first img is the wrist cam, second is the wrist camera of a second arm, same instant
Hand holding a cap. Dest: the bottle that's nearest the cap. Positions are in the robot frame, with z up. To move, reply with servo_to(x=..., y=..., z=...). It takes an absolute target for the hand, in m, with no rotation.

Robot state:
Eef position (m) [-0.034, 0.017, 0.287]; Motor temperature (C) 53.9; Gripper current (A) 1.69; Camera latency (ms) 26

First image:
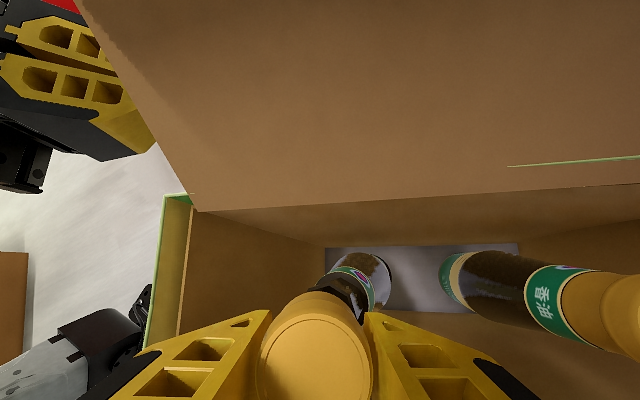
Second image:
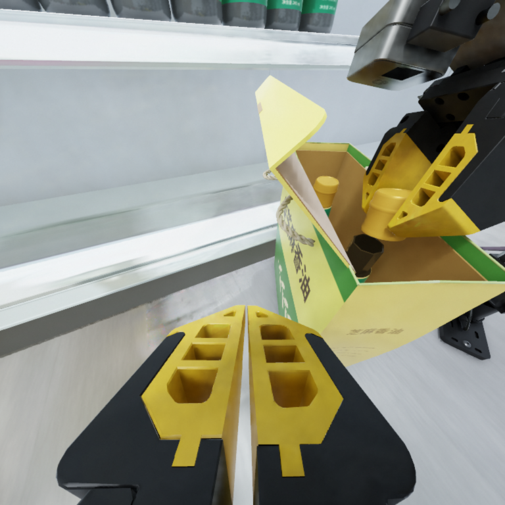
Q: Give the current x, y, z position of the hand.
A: [-0.034, 0.017, 0.287]

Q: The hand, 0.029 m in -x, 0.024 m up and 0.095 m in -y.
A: servo_to(x=-0.063, y=-0.078, z=0.311)
